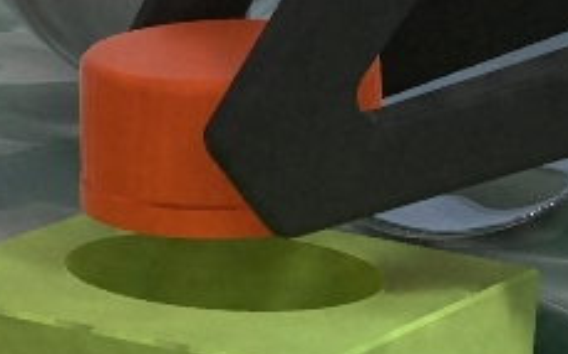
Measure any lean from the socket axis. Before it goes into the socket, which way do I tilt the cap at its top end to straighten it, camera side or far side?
Far side

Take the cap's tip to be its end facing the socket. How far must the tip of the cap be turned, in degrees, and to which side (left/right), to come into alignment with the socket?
6 degrees, left
